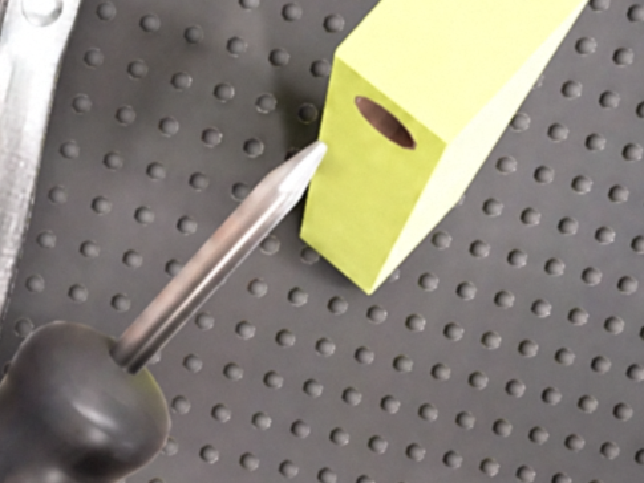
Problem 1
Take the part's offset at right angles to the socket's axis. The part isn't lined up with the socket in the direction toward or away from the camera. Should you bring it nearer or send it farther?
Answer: Nearer
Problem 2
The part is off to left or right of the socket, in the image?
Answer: Left
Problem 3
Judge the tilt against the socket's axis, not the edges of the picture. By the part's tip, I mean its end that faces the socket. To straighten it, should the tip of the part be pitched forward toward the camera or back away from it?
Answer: The tip should be pitched back away from the camera.
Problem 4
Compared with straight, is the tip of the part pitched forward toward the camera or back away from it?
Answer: The tip is pitched forward toward the camera.
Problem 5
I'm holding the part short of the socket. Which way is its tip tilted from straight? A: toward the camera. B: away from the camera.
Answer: A
